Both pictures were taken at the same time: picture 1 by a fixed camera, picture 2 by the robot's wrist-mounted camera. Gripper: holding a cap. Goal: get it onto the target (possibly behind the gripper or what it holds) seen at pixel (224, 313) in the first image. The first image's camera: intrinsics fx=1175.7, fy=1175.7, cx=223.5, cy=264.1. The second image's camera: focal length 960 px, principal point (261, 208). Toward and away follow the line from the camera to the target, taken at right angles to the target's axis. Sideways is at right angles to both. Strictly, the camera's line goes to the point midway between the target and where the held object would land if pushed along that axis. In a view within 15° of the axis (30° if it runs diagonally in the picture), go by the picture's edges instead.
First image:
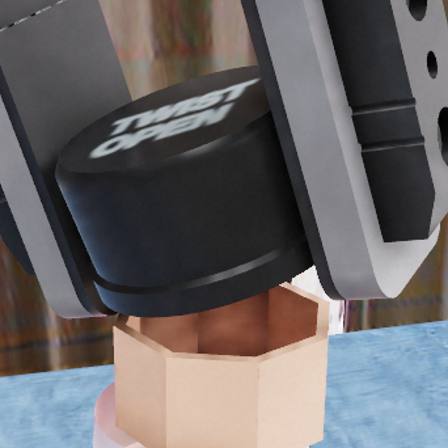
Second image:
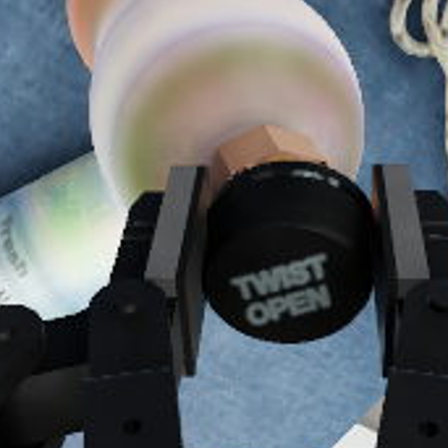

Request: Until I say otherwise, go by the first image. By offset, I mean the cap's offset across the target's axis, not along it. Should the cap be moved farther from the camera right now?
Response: No

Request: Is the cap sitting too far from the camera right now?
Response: Yes

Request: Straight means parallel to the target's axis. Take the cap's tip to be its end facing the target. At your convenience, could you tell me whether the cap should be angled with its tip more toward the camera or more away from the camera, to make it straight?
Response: Toward

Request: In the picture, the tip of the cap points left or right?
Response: right

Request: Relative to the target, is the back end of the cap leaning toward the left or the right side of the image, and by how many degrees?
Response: Toward the left side, 19 degrees
